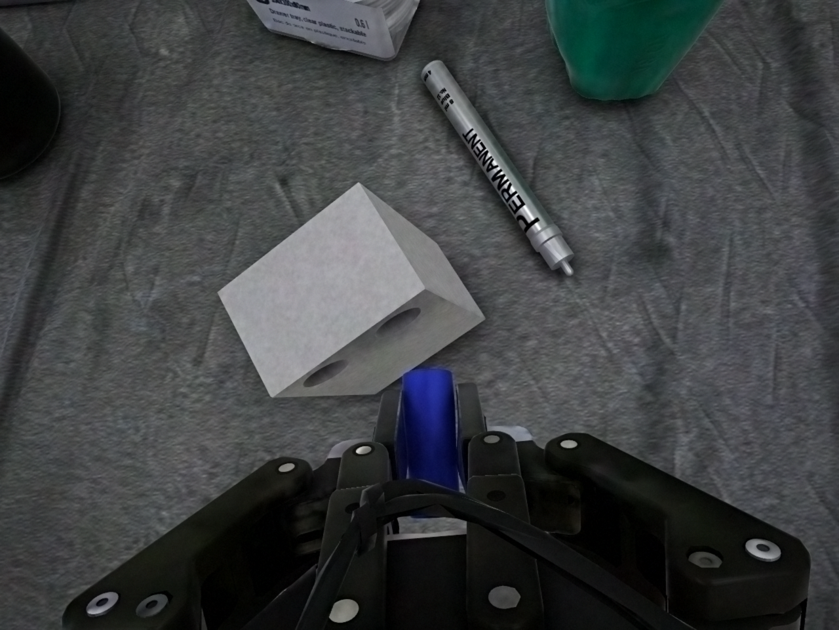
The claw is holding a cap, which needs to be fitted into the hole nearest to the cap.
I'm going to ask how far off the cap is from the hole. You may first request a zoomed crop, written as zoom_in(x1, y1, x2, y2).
zoom_in(300, 300, 620, 620)
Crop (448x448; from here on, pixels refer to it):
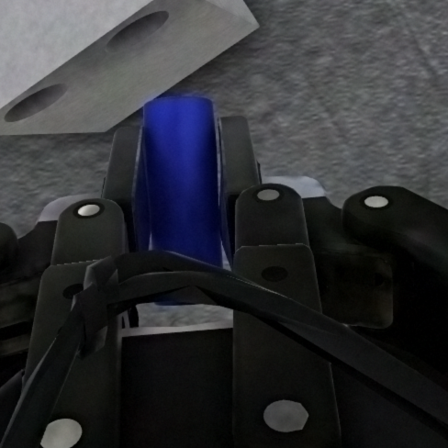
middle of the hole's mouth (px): (137, 32)
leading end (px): (177, 102)
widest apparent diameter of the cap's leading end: 70 px
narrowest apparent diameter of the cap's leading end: 13 px
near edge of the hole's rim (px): (131, 22)
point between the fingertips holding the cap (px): (181, 162)
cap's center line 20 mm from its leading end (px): (183, 187)
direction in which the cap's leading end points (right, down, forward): [-0.06, -0.96, 0.27]
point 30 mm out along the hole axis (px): (200, 137)
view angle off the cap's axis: 80 degrees
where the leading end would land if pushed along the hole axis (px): (136, 32)
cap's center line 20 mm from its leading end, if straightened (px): (221, 175)
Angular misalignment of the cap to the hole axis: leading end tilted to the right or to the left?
right
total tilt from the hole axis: 27 degrees
